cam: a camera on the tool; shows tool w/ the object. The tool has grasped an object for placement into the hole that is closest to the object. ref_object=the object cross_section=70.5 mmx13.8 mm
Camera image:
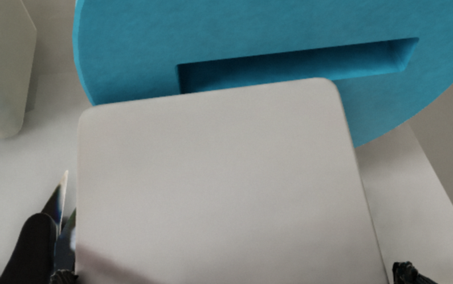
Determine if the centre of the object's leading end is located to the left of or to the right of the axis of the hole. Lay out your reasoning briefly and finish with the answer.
Leading end at (211, 100), hole at (299, 68)
Gap along the axis ≈ 4.4 mm
Pushed straight in, it lands at (209, 88)
Its miss has a component of 92.2 px to the left
Scale that way ≈ 3.4 px/mm
Offset = 92.2 / 3.4 = 27.1 mm
=> left

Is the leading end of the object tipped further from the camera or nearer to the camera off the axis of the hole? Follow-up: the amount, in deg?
13° nearer

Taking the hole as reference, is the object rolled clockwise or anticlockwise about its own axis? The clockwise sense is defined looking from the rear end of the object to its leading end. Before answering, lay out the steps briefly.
Across its leading end, its midline runs from (91, 115) to (326, 85)
Matched to the hole, that would run from (89, 113) to (324, 88)
So it's rolled about 3° anticlockwise
=> anticlockwise

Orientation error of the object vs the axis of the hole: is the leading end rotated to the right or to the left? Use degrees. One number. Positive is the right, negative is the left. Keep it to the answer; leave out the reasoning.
4
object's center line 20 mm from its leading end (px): (219, 166)
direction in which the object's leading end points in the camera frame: [-0.15, -0.91, 0.38]
